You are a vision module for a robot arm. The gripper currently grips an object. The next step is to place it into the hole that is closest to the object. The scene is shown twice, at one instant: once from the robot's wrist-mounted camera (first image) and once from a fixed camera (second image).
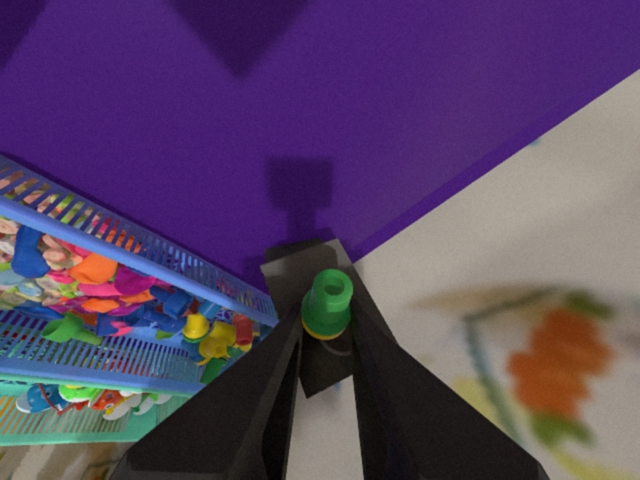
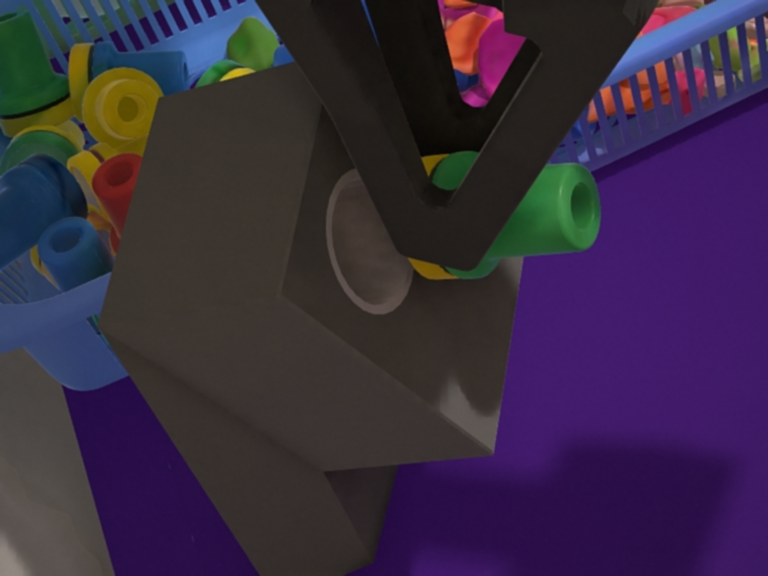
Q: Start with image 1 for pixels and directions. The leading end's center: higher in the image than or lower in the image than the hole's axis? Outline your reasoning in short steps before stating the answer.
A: Leading end at [324, 315], hole at [342, 326]
Gap along the axis ≈ 6.7 mm
Pushed straight in, it lands at [323, 319]
Its miss has a component of 6.5 px toward the top of the picture
Scale that way ≈ 2.06 px/mm
Offset = 6.5 / 2.06 = 3.2 mm
So: higher

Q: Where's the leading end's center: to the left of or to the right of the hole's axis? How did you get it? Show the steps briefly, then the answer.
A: Leading end at [324, 315], hole at [342, 326]
Gap along the axis ≈ 6.7 mm
Pushed straight in, it lands at [323, 319]
Its miss has a component of 18.8 px to the left
Scale that way ≈ 1.99 px/mm
Offset = 18.8 / 1.99 = 9.4 mm
So: left

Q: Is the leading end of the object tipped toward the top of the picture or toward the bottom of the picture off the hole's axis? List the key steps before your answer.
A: Leading end at [324, 315]
30 mm back along its center line: [332, 287]
If it were straight, that would be at [330, 293]
The difference has a component of 6.9 px toward the top of the picture
At about 2.53 px/mm, that's 6.9 / 2.53 = 2.7 mm
Its tail end leans asin(2.7 / 30) = 5° that way, so its leading end points toward the bottom of the picture
So: down

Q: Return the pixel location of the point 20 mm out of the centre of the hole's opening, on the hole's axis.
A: [348, 315]

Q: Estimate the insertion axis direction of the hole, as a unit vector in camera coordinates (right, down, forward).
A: [-0.06, 0.54, 0.84]

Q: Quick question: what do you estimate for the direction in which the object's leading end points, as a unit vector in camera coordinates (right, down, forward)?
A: [-0.09, 0.61, 0.78]

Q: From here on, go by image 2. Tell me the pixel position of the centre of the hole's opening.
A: [371, 240]

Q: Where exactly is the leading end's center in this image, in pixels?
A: [429, 218]

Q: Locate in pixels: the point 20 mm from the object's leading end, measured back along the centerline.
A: [525, 210]

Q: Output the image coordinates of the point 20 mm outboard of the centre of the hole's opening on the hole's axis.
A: [464, 223]

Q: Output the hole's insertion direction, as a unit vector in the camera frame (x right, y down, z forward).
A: [-0.81, 0.13, 0.58]

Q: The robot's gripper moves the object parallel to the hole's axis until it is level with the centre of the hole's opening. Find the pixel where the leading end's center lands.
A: [399, 223]
